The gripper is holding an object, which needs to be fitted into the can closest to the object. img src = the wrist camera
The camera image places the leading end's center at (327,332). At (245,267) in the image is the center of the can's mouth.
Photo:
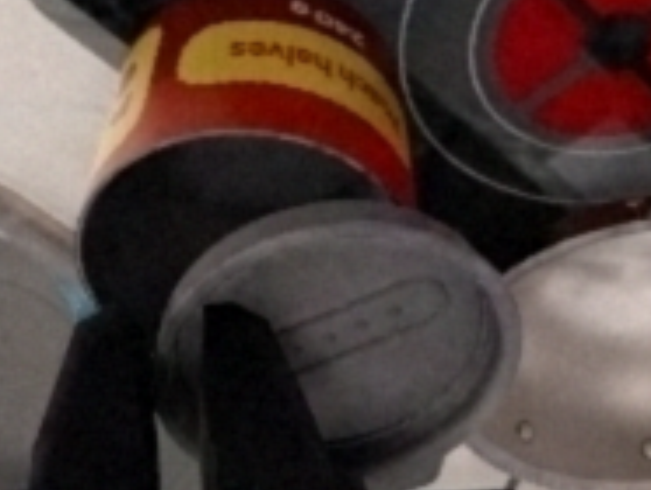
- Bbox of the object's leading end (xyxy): [159, 196, 493, 445]
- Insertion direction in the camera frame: [0.09, -0.63, 0.77]
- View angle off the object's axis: 44.9°
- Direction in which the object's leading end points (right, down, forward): [-0.08, -0.56, 0.82]
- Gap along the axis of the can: 9 mm
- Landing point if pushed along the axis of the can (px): (326,295)
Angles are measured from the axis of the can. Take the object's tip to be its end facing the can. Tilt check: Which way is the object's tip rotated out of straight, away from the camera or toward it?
The tip is rotated 4.7° away from the camera.
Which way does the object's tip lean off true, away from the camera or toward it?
Away
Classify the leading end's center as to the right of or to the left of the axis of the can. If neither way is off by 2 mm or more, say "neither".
Right
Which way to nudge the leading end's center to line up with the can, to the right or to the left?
Left
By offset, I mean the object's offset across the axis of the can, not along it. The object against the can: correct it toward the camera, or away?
toward the camera
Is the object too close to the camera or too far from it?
Too far
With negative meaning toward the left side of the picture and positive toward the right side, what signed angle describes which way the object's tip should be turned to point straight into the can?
+9.8°
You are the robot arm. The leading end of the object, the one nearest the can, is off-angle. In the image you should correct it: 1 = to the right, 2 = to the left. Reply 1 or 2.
1
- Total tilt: 10.9°
